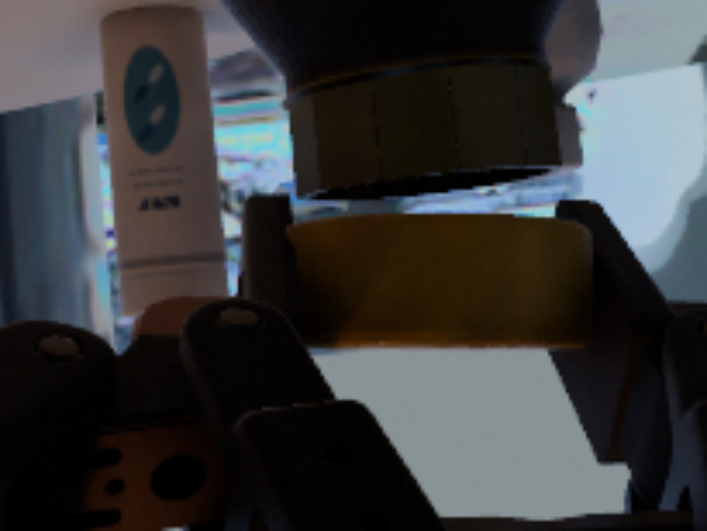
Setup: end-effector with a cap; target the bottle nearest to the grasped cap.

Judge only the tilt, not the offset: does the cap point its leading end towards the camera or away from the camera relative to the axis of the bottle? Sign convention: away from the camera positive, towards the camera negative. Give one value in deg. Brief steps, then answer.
If it were straight, the cap would be seen about 88° from end-on
It's seen about 84° from end-on
Its tail end leans 88 - 84 = 4° towards the camera, so its leading end points away from the camera
=> 4

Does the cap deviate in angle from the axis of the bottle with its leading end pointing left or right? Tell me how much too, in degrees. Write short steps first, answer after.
Leading end at (435, 228)
10 mm back along its center line: (434, 302)
If it were straight, that would be at (443, 301)
The difference has a component of 9.6 px left
At about 7.5 px/mm, that's 9.6 / 7.5 = 1.3 mm
Its tail end leans asin(1.3 / 10) = 7° that way, so its leading end points right
=> right, 7°

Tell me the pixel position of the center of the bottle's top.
(430, 186)

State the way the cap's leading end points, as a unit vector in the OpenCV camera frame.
[0.04, -0.96, 0.27]

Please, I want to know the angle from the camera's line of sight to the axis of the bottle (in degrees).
86°

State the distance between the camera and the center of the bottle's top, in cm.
15.9 cm

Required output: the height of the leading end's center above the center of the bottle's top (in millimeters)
5.6 mm

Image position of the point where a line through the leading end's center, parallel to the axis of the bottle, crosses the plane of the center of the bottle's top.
(431, 186)

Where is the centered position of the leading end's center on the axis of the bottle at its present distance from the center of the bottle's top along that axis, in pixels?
(435, 227)
